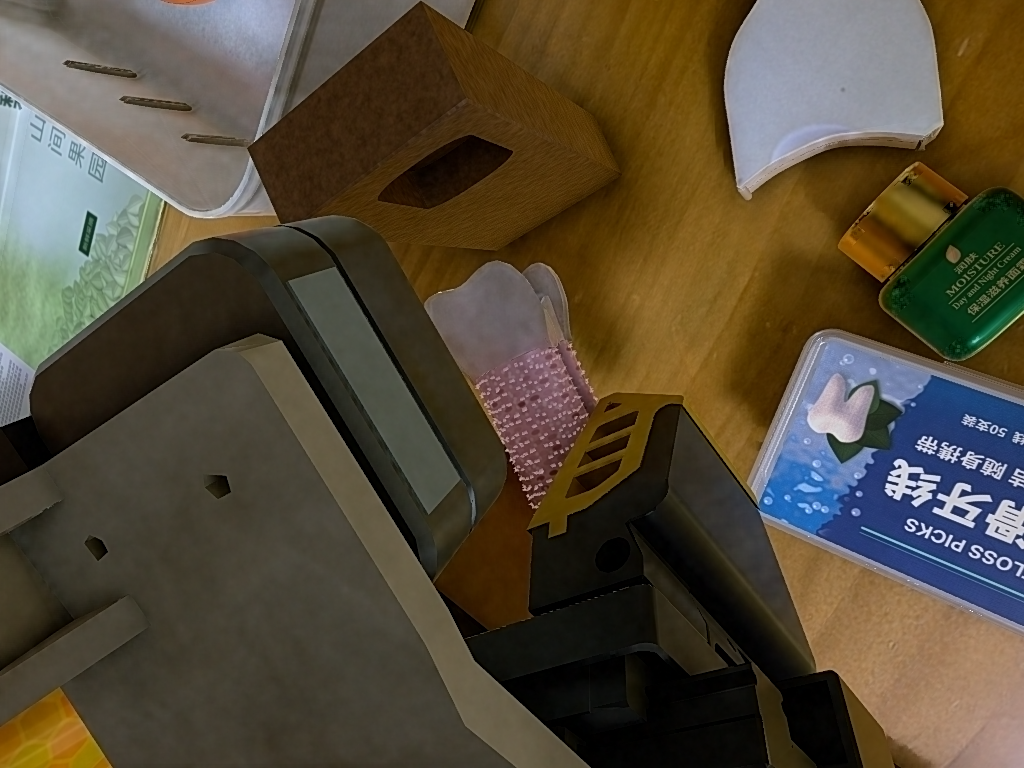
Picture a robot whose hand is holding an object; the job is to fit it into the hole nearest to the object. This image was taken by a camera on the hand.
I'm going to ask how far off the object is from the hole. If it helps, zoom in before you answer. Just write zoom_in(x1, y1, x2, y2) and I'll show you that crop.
zoom_in(230, 140, 670, 580)
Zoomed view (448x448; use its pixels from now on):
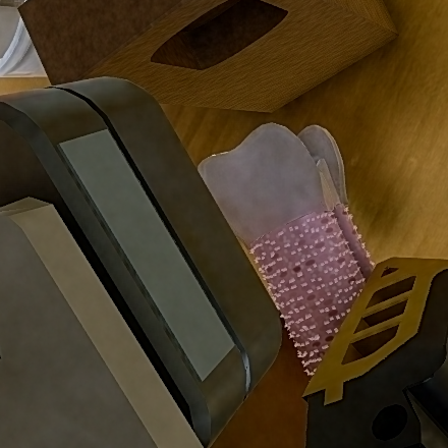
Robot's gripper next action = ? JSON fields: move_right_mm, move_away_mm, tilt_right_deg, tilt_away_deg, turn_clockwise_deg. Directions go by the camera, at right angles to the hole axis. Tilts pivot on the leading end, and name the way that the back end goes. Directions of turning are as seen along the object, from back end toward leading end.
{"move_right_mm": 2.4, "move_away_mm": -2.0, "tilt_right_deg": 0, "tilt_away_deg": 0, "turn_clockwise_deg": -1}
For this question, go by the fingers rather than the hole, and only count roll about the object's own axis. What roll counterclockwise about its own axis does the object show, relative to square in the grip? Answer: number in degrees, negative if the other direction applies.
-1
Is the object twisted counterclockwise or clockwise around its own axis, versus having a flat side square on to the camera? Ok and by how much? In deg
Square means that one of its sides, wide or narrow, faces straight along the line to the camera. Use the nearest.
23° counterclockwise
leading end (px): [259, 141]
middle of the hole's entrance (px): [221, 36]
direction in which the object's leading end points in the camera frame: [-0.42, -0.91, 0.05]
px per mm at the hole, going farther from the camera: 1.5
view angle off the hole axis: 69°
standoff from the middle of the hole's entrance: 27.4 mm
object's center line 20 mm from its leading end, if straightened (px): [292, 214]
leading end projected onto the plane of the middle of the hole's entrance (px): [213, 42]
